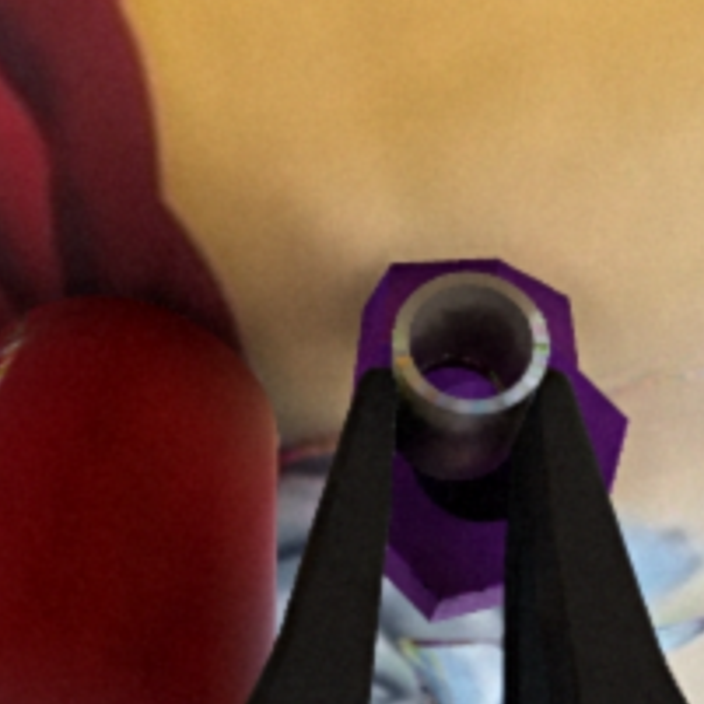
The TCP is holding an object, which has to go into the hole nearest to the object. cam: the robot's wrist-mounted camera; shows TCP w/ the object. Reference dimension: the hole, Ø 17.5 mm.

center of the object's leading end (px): (454, 417)
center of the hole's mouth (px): (483, 450)
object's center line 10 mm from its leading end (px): (462, 382)
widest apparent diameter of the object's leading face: 133 px
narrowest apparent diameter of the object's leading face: 123 px
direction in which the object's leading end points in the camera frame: [-0.18, 0.38, 0.91]
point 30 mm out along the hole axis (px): (513, 366)
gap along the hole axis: 1.0 cm
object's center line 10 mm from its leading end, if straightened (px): (460, 389)
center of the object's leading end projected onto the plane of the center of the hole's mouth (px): (448, 443)

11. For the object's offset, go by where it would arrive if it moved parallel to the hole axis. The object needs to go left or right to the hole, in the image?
Right

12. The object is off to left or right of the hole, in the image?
Left

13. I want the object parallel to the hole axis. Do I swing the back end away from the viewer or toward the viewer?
toward

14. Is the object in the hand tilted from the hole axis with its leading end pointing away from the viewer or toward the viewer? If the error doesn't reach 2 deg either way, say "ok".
toward
